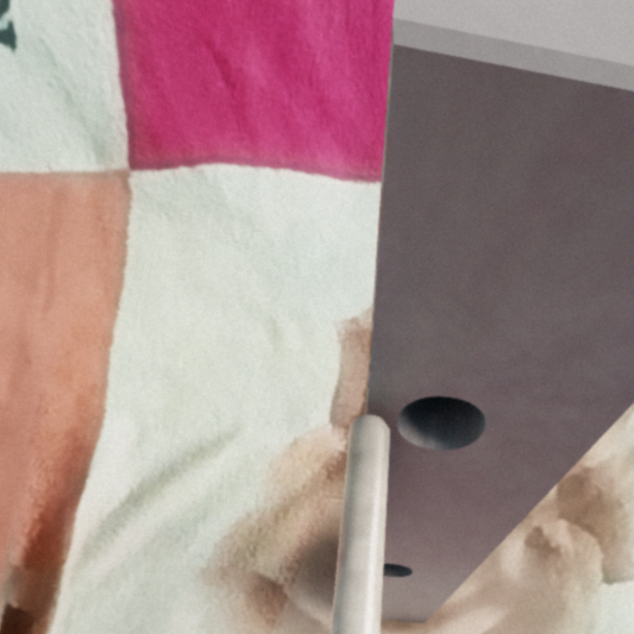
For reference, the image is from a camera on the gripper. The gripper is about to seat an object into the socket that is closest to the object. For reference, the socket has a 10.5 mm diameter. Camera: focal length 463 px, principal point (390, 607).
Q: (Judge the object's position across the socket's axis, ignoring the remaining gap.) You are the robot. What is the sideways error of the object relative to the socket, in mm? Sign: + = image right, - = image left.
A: -8 mm

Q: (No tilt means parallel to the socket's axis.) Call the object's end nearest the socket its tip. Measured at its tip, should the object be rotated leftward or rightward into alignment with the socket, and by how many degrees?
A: Rightward, 2°

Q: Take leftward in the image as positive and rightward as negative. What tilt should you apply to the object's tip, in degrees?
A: -2°

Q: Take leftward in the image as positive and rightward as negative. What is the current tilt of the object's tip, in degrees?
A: 2°

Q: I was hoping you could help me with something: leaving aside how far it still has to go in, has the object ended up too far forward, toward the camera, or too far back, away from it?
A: forward
